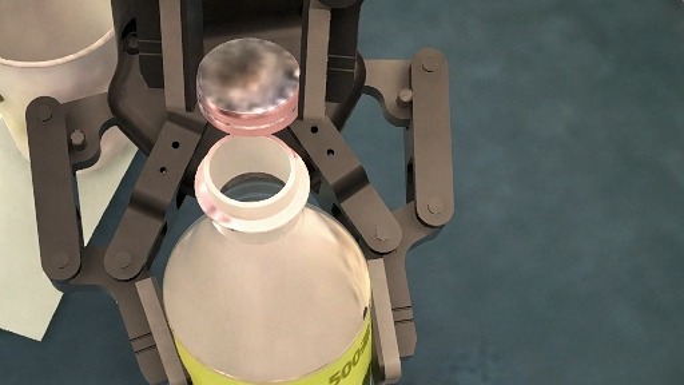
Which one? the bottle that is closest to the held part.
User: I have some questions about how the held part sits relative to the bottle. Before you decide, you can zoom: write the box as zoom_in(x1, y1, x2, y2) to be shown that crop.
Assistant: zoom_in(150, 0, 400, 250)
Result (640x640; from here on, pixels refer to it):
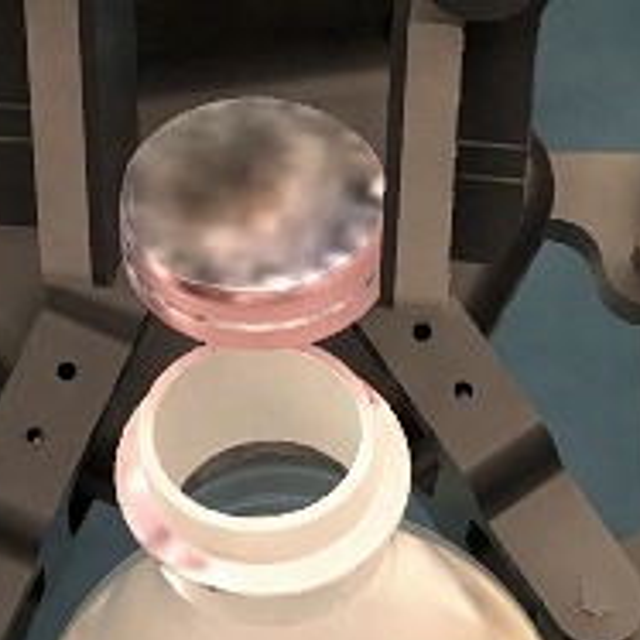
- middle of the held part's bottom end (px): [259, 246]
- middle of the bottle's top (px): [257, 429]
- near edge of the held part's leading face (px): [265, 352]
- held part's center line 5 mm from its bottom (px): [258, 214]
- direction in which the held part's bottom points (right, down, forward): [-0.04, 0.60, 0.80]
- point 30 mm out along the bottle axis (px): [248, 255]
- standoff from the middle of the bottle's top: 10.6 mm
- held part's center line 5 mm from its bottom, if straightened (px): [258, 216]
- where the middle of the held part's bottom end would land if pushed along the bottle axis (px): [262, 306]
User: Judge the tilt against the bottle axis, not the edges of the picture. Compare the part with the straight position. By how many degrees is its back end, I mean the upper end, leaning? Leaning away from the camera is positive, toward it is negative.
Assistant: +4°
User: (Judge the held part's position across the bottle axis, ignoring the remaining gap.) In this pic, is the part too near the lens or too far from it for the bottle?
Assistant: Too far
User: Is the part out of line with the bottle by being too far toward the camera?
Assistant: No
